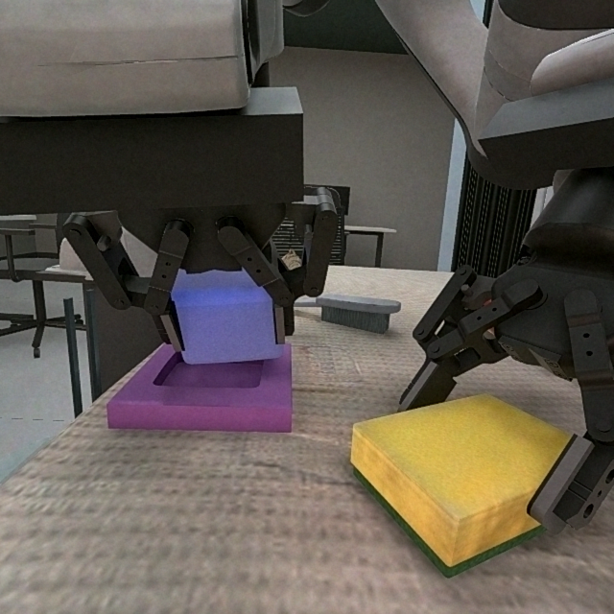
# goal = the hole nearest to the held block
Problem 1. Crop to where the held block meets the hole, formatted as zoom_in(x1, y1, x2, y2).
zoom_in(90, 210, 360, 480)
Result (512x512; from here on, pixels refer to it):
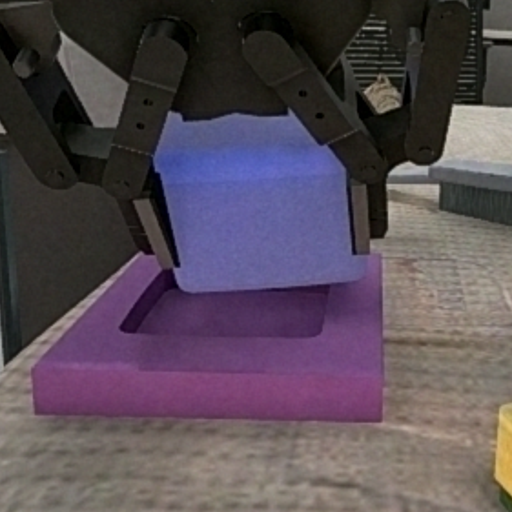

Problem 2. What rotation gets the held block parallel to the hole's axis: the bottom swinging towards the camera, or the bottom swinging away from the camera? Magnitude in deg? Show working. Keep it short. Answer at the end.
If it were straight, the held block would be seen about 71° from end-on
It's seen about 61° from end-on
Its upper end leans 71 - 61 = 10° towards the camera, so its bottom points away from the camera
Answer: towards, 10°

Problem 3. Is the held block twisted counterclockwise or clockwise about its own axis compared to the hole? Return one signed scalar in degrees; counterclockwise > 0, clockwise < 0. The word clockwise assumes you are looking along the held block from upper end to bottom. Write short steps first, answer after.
Across its bottom, its midline runs from (193, 249) to (364, 238)
Matched to the hole, that would run from (194, 247) to (364, 239)
So it's rolled about 2° counterclockwise
Answer: +2

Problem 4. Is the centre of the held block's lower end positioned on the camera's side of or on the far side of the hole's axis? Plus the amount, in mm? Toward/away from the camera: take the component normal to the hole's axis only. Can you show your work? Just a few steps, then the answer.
Bottom at (279, 243), hole at (235, 296)
Gap along the axis ≈ 18.4 mm
Pushed straight in, it lands at (279, 286)
Its miss has a component of 9.5 px away from the camera
Scale that way ≈ 0.94 px/mm
Offset = 9.5 / 0.94 = 10.1 mm
Answer: far side, 10.1 mm

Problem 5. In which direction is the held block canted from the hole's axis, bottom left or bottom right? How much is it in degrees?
right, 7°

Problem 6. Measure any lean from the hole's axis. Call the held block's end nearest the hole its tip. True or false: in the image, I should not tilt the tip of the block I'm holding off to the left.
False

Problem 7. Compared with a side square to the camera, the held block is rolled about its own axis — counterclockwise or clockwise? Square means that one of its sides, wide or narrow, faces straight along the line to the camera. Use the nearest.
clockwise
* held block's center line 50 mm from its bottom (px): (265, 129)
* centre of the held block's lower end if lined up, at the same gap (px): (235, 252)
